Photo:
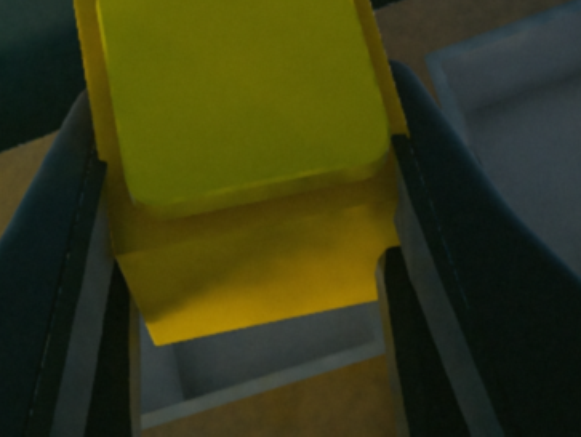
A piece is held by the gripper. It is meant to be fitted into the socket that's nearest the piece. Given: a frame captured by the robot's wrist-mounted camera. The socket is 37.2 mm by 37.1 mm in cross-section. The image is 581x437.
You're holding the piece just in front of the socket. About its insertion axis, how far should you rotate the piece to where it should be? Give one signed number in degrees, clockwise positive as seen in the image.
-2°
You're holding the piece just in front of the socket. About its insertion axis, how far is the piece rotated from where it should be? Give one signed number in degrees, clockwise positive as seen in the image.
+2°
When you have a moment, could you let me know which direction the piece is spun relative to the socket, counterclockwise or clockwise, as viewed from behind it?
Clockwise
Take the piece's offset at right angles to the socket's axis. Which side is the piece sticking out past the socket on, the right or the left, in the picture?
right
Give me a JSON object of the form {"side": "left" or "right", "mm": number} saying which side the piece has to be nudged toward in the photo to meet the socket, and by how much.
{"side": "left", "mm": 10.5}
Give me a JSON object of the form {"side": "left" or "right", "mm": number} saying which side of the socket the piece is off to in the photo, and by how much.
{"side": "right", "mm": 10.5}
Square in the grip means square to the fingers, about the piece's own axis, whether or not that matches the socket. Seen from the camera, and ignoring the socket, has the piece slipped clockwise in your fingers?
No
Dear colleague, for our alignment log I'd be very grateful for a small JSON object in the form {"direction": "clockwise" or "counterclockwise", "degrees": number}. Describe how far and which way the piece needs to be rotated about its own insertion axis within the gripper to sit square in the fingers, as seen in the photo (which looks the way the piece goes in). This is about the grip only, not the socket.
{"direction": "clockwise", "degrees": 9}
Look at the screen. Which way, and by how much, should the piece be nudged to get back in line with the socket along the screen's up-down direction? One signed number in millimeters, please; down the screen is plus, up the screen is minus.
+1.2 mm
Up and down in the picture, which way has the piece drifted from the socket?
Up
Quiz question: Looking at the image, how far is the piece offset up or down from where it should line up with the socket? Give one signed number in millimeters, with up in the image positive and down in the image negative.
+1.2 mm
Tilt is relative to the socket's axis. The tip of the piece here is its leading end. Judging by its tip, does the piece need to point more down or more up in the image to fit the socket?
up
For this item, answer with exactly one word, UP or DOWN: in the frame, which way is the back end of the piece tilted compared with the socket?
UP
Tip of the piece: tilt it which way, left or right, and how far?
17° to the right
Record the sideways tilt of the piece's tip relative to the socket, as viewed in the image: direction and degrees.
Left, 17°
